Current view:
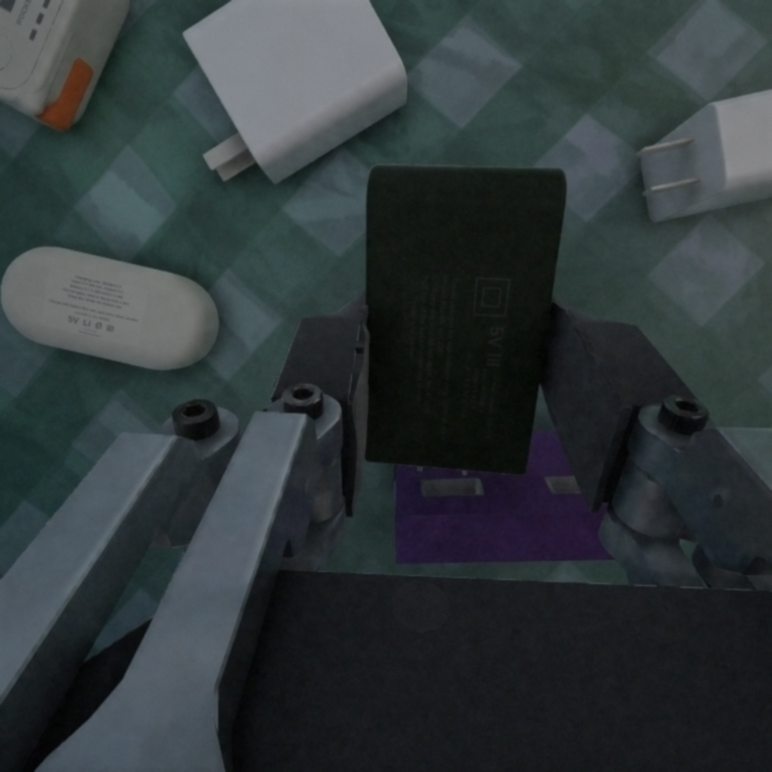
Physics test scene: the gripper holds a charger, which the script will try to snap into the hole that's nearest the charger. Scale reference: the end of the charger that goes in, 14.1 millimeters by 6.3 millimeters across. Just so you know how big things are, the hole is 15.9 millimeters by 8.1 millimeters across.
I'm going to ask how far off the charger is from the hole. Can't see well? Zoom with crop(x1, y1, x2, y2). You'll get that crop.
crop(290, 330, 560, 600)
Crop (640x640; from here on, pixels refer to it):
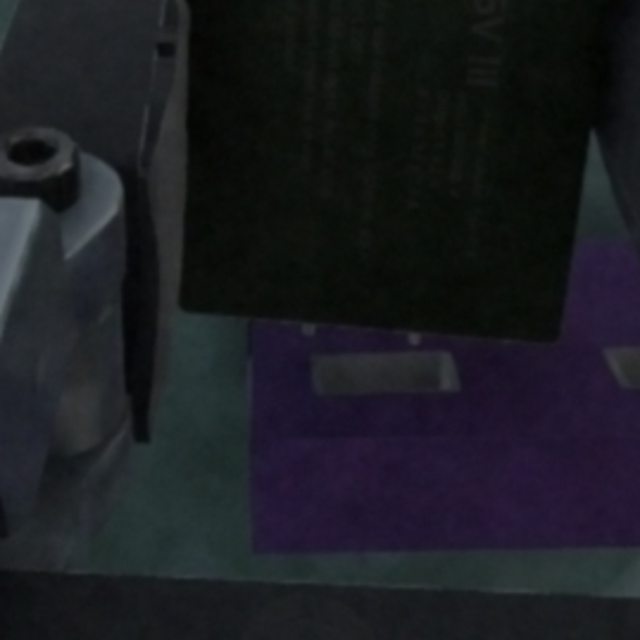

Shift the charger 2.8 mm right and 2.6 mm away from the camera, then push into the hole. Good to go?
No. Tilt the charger's tail end 3 deg left, pivoting on its leading end. Roll it 7 deg counterclockwise, as seen from its tail end. Then make that move, and push it straight in.
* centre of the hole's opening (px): (383, 372)
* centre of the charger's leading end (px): (361, 328)
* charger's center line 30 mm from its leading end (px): (378, 97)
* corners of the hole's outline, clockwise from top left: (318, 356), (442, 353), (452, 389), (322, 392)
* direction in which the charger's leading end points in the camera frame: [-0.02, 0.93, 0.38]
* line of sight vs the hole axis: 57 deg

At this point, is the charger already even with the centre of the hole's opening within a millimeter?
no
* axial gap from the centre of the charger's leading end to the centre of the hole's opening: 7.8 mm
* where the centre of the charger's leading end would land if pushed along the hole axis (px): (361, 383)
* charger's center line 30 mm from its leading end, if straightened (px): (363, 97)
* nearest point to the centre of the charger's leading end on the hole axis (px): (384, 318)
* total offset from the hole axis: 3.8 mm
